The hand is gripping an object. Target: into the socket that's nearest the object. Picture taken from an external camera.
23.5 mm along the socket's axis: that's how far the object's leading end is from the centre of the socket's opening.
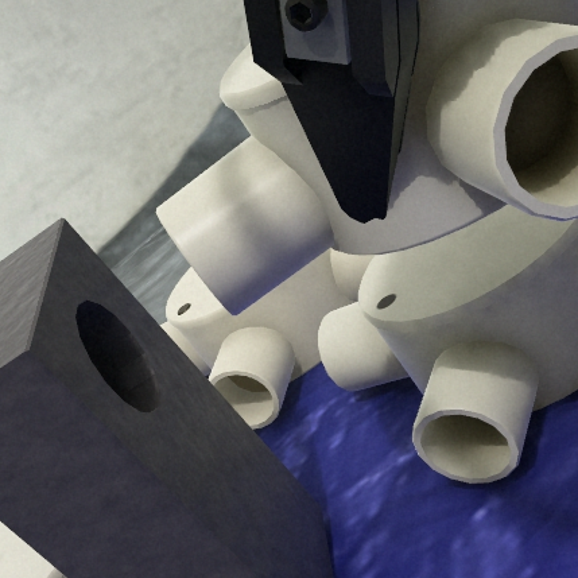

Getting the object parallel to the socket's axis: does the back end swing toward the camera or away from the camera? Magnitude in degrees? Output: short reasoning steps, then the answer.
If it were straight, the object would be seen about 75° from end-on
It's seen about 86° from end-on
Its back end leans 86 - 75 = 11° away from the camera, so its leading end points toward the camera
Answer: Toward, 11°

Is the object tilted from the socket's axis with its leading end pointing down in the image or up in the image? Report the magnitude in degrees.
Down, 3°

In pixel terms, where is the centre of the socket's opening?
(119,356)

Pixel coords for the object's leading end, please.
(195,264)

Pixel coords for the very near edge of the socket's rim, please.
(98,372)

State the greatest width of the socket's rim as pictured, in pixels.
132 px

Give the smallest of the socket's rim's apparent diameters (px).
49 px

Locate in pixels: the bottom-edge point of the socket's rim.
(156,410)

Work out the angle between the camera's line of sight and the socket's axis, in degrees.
68°

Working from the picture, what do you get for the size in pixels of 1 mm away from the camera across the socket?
1.9

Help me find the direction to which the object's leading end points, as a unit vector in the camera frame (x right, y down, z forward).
[-0.81, 0.59, 0.08]

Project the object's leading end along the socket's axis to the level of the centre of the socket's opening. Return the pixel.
(97,329)

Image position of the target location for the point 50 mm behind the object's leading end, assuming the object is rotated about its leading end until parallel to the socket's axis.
(427,109)
